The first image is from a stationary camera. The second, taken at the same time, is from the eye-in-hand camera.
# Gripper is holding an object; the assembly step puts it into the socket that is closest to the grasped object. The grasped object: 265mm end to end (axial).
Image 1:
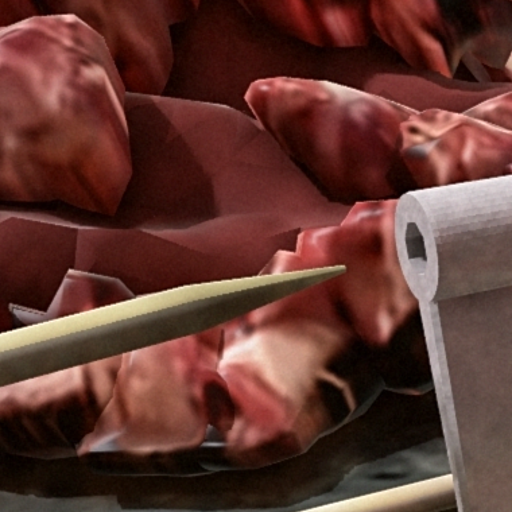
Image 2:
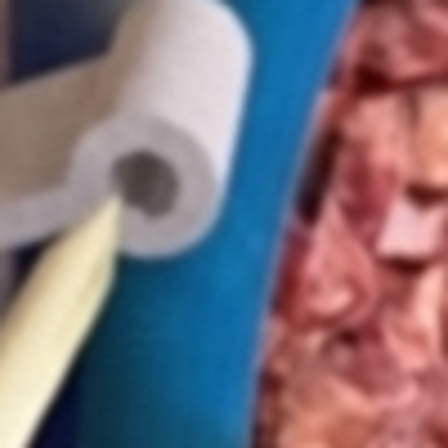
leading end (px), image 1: [344, 268]
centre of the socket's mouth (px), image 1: [415, 248]
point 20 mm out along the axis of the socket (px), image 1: [227, 283]
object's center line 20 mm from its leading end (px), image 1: [153, 319]
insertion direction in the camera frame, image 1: [0.88, -0.22, 0.42]
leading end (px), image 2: [116, 201]
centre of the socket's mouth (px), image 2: [143, 185]
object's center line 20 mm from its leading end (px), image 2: [61, 297]
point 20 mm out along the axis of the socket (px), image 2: [116, 276]
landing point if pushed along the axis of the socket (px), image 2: [126, 170]
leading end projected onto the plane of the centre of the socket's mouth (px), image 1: [411, 256]

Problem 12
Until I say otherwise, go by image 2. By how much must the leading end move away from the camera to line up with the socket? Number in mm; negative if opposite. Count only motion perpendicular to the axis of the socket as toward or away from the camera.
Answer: +1

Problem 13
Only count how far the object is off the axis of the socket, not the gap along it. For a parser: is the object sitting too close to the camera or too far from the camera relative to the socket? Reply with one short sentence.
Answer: It is too close to the camera.

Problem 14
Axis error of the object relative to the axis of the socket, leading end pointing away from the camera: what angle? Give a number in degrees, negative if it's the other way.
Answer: -1.8

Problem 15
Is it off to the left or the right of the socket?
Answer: left

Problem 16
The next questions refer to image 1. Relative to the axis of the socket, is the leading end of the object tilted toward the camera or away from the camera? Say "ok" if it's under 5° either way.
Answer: ok
